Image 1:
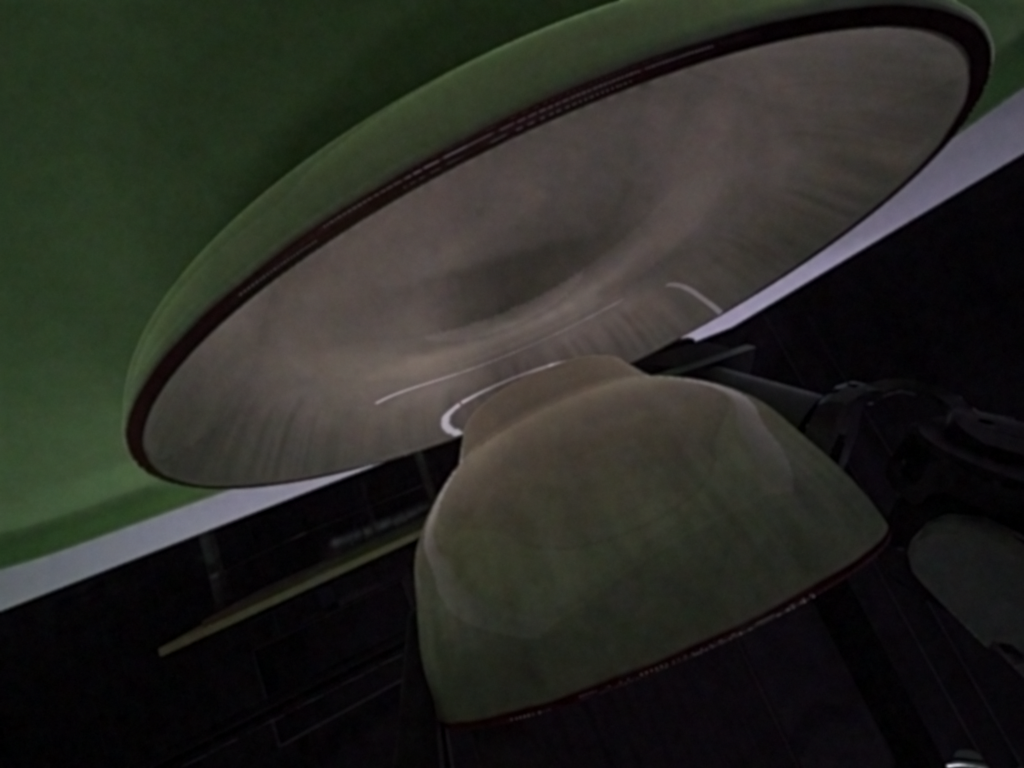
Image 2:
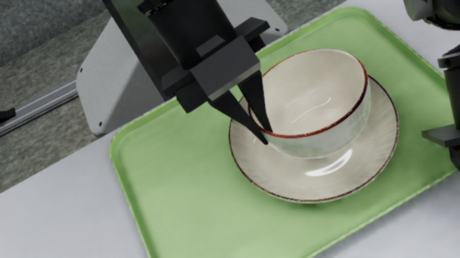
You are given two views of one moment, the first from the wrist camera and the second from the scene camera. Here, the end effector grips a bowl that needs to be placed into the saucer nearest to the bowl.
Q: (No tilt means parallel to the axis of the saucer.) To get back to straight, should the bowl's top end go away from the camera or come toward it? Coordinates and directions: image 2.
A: Toward

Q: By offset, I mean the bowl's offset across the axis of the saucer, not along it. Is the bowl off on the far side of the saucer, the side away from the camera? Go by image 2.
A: No

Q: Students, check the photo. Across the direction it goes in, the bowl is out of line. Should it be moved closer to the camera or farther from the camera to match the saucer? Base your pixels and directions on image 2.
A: Farther

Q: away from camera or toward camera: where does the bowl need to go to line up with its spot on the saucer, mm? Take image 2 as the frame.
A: away from camera, 22 mm

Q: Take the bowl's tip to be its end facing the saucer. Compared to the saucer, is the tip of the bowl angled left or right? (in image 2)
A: Right.

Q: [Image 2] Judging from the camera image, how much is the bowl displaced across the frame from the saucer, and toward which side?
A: 12 mm toward the right

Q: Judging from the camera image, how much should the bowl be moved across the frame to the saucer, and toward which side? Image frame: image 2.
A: 12 mm toward the left

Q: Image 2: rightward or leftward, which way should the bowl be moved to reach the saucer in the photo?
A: leftward
